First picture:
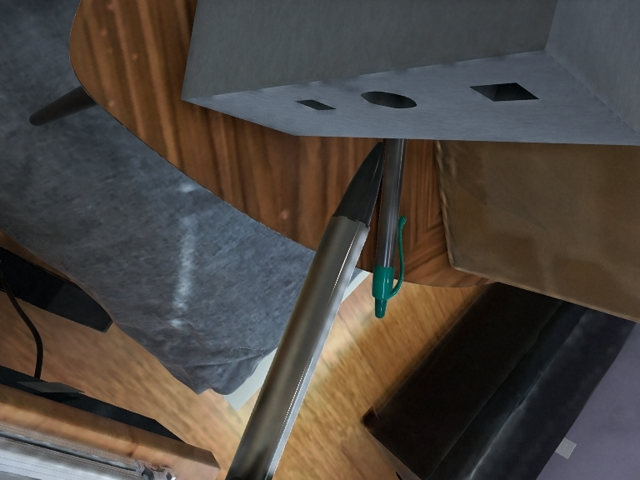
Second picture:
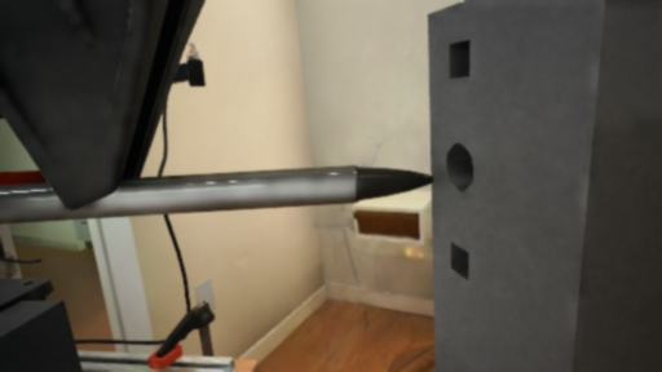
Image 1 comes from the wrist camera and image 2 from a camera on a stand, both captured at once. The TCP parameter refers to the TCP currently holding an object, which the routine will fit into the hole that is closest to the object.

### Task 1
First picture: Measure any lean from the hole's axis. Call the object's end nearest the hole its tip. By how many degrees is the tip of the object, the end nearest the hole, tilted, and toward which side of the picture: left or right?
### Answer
8.6° to the right
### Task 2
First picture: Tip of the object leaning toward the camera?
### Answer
No
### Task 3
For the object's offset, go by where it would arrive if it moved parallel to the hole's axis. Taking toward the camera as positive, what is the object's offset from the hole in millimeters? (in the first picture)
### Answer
-2.3 mm
